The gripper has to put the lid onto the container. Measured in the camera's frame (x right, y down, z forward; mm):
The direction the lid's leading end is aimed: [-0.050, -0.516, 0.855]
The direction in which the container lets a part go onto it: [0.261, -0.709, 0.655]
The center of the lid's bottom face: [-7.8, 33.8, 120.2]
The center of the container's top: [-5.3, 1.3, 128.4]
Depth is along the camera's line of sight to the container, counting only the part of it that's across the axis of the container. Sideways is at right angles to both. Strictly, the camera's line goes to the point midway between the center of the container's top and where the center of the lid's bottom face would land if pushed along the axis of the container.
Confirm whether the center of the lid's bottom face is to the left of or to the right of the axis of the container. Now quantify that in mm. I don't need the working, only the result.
8.9 mm right
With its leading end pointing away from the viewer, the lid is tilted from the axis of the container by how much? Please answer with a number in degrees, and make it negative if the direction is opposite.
+20
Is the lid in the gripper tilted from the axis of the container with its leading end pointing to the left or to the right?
left
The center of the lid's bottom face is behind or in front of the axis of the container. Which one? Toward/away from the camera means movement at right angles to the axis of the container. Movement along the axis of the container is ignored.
behind
